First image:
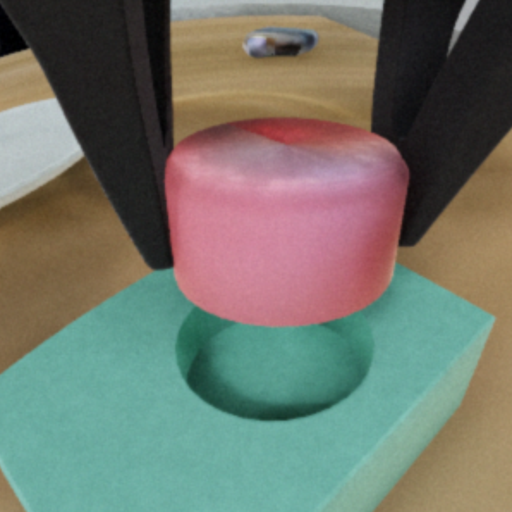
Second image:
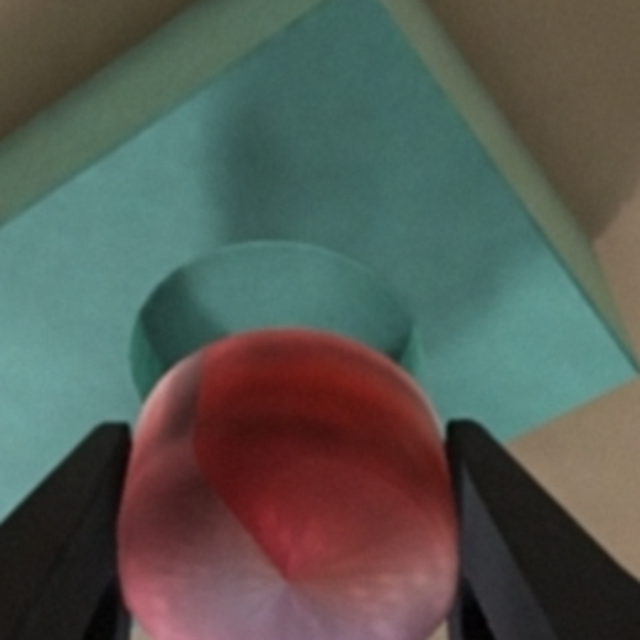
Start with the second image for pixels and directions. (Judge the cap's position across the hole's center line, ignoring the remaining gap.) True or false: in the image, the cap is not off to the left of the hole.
True
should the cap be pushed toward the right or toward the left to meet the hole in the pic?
toward the left
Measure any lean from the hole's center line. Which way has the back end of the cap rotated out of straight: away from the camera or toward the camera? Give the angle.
Toward the camera, 4°
